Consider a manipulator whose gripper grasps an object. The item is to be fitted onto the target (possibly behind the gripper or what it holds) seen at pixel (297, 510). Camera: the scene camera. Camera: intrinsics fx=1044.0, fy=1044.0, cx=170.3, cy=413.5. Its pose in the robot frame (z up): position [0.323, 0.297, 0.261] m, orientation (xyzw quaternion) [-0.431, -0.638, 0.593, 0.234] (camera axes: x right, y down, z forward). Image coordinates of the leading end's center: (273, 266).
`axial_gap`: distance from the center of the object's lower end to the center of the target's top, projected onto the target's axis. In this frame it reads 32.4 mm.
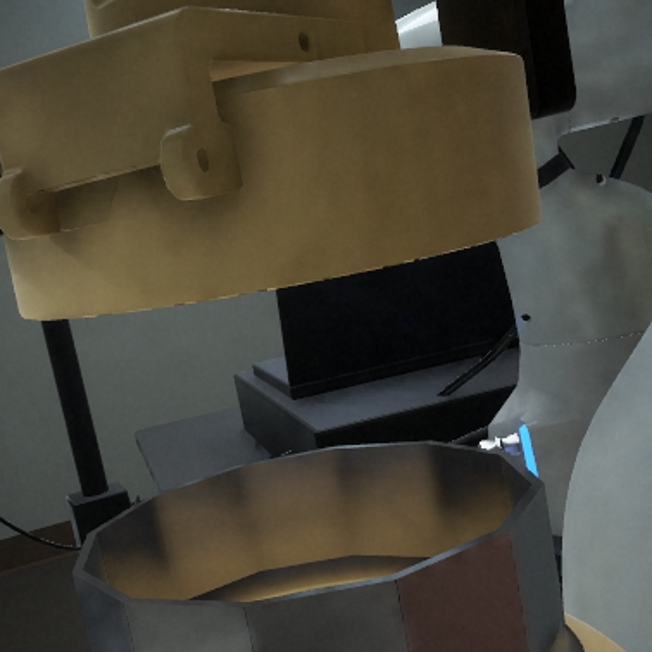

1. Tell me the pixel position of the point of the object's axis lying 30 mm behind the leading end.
(234, 37)
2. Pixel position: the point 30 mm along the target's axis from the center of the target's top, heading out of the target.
(254, 293)
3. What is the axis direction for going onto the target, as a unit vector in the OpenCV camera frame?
[0.21, 0.96, 0.19]
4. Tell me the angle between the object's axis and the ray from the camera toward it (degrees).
86°
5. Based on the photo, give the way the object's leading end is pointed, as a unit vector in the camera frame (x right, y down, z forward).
[0.19, 0.96, 0.19]
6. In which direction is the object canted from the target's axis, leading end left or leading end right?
Left
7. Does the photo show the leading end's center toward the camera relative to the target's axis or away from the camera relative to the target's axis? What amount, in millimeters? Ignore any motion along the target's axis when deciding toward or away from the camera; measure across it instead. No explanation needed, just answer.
Away, 5.8 mm
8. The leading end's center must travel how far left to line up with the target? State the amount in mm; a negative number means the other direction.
+3.2
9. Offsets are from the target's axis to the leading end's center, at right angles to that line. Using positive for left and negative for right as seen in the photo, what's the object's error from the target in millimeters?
-3.2 mm
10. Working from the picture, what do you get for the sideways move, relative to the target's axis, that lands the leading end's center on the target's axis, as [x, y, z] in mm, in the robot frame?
[6.6, -0.1, 0.0]
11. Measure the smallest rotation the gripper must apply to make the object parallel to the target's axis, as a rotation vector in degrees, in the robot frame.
[1, 1, 0]
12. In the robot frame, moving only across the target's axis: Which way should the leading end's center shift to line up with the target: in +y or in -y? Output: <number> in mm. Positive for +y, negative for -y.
-0.1
